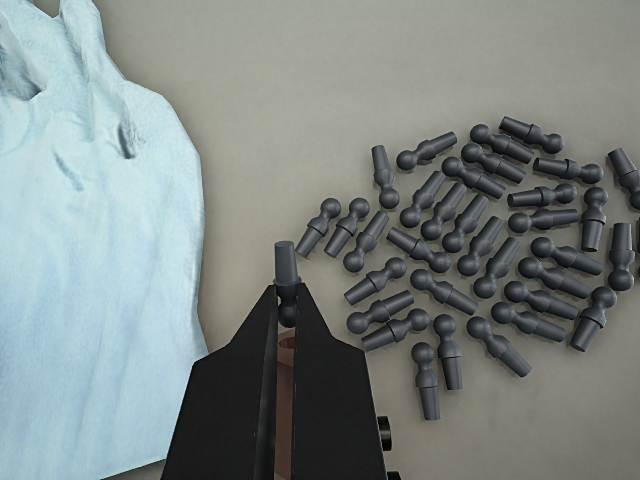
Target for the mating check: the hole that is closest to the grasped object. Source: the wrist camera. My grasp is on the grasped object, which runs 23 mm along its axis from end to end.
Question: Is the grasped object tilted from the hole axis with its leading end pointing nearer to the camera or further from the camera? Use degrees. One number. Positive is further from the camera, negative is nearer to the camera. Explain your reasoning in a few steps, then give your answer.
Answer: Leading end at [291, 326]
20 mm back along its center line: [285, 255]
If it were straight, that would be at [286, 251]
The difference has a component of 2.6 px nearer to the camera
At about 0.7 px/mm, that's 2.6 / 0.7 = 3.7 mm
Its rear end leans asin(3.7 / 20) = 11° that way, so its leading end points further from the camera
Answer: +11

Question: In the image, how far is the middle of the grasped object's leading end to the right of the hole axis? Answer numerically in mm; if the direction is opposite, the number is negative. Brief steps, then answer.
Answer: Leading end at [291, 326], hole at [293, 342]
Gap along the axis ≈ 4.6 mm
Pushed straight in, it lands at [292, 343]
Its miss has a component of 2.0 px to the left
Scale that way ≈ 3.8 px/mm
Offset = 2.0 / 3.8 = 0.5 mm
Answer: -0.5
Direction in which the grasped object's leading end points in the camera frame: [0.05, 0.94, 0.33]
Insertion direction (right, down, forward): [0.05, 0.99, 0.15]
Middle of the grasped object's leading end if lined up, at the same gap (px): [292, 325]
